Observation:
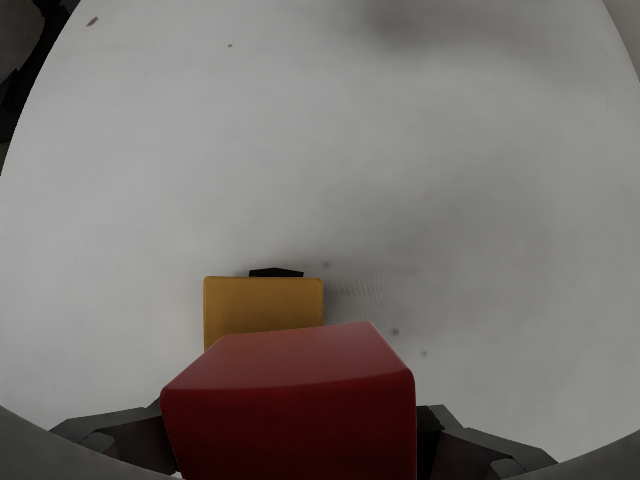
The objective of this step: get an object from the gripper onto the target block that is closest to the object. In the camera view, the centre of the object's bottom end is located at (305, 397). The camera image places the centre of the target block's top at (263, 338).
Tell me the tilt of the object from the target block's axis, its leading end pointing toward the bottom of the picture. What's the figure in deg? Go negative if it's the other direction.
-5

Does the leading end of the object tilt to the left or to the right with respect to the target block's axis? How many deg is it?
10 degrees right

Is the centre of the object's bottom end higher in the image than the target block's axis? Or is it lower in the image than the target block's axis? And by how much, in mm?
16 mm lower

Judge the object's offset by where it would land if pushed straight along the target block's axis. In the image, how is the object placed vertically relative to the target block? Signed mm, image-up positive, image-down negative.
-16 mm

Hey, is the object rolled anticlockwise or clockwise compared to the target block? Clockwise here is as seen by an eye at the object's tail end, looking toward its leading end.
anticlockwise

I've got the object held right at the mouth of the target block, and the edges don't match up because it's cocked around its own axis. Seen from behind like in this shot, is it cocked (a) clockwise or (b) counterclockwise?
b

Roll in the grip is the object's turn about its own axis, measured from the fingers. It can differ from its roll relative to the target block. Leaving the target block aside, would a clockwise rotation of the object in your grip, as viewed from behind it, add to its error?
No
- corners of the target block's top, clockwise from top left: (202, 275), (324, 277), (324, 393), (205, 394)
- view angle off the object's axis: 25 degrees
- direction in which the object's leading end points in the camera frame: [-0.01, 0.04, 1.00]

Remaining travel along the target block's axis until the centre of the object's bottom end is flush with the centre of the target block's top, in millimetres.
Can't tell exactly when looking along the axis: probably 14 to 27 mm. A look from the side would help.
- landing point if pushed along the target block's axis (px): (296, 376)
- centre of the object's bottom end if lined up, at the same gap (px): (264, 351)
